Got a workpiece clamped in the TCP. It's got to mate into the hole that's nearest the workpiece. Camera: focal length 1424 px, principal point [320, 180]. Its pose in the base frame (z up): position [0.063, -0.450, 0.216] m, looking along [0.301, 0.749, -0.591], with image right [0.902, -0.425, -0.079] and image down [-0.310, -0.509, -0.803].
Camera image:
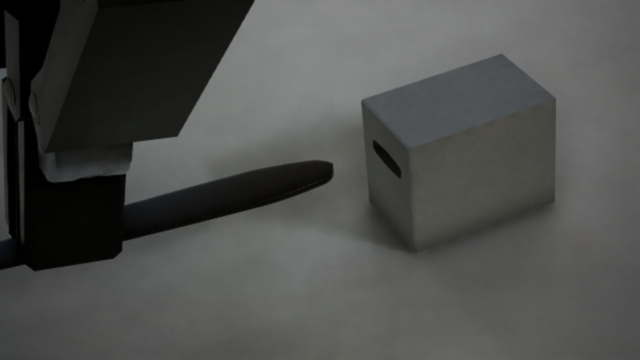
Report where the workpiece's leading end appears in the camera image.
[332, 168]

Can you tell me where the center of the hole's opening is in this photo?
[386, 158]

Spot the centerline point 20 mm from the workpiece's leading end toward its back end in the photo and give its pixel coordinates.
[252, 189]

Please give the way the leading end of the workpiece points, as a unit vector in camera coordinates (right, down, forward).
[0.92, -0.25, 0.30]

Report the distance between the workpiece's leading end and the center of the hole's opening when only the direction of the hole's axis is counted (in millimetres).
14 mm

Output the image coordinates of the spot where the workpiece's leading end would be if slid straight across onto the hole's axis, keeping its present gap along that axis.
[334, 176]

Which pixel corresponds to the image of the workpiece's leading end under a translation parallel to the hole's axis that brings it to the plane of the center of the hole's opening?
[385, 150]

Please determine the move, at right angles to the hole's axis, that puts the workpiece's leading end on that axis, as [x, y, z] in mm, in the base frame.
[0.0, -0.7, -2.1]

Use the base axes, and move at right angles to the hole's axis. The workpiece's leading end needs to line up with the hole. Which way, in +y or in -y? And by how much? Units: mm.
-y, 1 mm

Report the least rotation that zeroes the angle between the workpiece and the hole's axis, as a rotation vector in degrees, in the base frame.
[0, -3, 2]

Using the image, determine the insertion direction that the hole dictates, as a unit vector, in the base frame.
[1.00, 0.00, 0.00]

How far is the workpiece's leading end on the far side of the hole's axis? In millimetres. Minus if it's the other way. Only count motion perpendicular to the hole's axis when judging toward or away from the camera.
-1

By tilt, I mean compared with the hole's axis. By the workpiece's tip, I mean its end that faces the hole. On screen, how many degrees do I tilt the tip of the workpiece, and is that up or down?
4°, up

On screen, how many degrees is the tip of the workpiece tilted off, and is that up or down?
4°, down

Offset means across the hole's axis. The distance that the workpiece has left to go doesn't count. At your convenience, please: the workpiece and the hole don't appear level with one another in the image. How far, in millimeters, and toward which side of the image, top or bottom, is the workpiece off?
Toward the top, 2 mm

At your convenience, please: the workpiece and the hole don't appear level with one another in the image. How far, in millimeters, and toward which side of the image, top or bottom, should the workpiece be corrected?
Toward the bottom, 2 mm

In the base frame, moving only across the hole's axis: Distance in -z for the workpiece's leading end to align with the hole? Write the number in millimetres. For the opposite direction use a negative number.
+2
